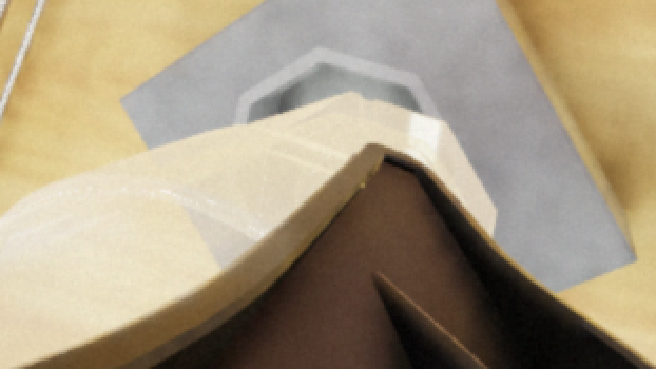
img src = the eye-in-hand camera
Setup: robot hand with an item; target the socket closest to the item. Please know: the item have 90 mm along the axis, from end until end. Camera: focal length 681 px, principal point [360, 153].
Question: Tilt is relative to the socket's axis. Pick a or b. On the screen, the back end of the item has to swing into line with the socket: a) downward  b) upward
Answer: b
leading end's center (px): [372, 213]
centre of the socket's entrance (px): [339, 177]
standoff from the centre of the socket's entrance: 3.4 cm
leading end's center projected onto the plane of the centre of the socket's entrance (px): [400, 178]
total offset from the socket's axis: 2.0 cm
